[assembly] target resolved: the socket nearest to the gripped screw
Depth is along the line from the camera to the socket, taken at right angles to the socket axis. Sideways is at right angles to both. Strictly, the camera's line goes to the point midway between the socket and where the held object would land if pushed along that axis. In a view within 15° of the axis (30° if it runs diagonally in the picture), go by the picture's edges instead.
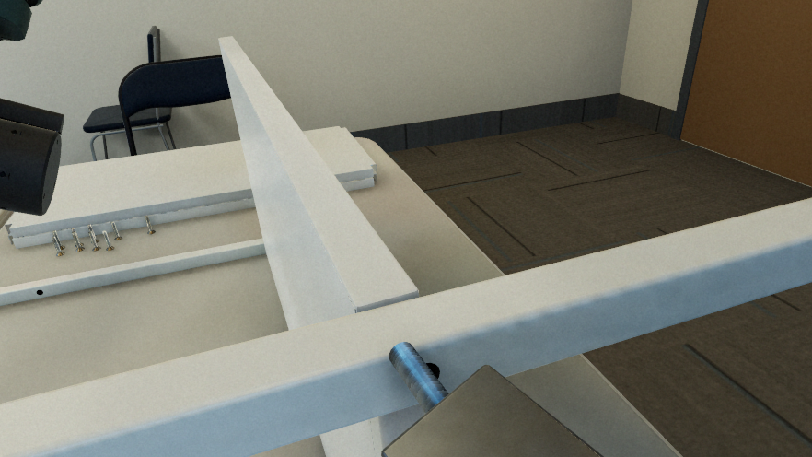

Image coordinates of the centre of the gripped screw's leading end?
(399, 351)
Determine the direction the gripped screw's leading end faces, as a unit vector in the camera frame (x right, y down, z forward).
[-0.40, -0.40, 0.82]
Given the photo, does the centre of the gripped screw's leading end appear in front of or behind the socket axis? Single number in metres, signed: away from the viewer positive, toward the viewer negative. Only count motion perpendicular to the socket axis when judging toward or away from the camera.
-0.0099
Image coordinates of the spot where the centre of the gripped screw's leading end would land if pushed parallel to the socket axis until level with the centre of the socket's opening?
(397, 347)
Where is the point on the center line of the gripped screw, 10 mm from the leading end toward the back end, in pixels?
(425, 386)
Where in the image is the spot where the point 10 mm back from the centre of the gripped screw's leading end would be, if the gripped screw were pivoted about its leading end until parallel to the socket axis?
(421, 388)
